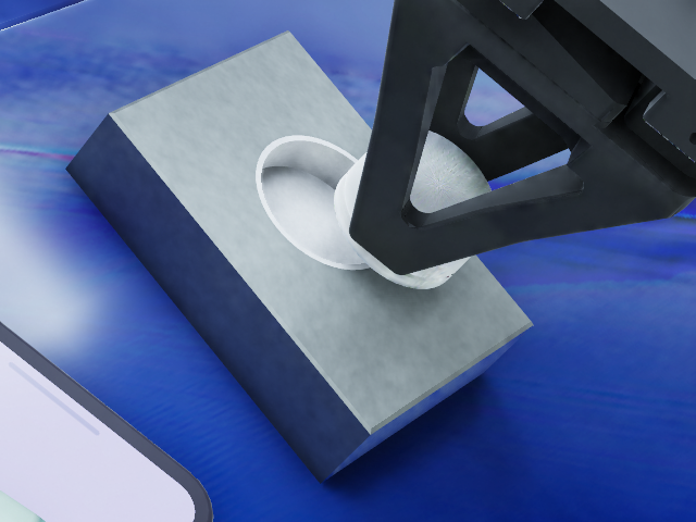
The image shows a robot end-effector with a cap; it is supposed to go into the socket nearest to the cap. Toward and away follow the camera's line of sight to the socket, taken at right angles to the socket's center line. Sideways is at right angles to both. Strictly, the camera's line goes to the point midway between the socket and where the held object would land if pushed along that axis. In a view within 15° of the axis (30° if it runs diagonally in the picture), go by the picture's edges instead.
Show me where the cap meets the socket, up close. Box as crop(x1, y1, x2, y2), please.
crop(210, 90, 580, 460)
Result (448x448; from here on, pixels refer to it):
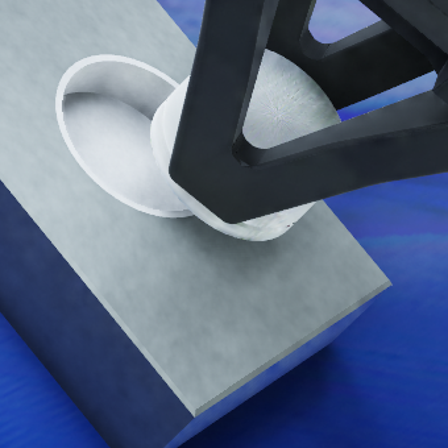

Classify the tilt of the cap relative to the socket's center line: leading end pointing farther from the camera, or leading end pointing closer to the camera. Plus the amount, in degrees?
Closer, 1 deg

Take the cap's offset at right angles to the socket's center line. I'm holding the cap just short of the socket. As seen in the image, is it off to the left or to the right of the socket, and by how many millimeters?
To the right, 14.4 mm

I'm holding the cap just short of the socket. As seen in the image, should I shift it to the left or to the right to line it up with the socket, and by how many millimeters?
To the left, 14.4 mm

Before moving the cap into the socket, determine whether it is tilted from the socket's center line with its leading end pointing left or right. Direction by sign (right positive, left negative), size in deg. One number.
-1
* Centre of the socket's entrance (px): [141, 135]
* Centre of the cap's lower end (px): [225, 166]
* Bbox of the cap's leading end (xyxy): [150, 93, 298, 240]
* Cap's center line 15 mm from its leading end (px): [273, 117]
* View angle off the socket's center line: 49 deg
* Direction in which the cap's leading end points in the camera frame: [-0.54, 0.55, 0.64]
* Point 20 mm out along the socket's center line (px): [201, 68]
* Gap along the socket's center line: 4.9 mm
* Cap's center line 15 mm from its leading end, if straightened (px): [271, 117]
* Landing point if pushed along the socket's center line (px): [210, 181]
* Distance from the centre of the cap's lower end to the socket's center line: 14.8 mm
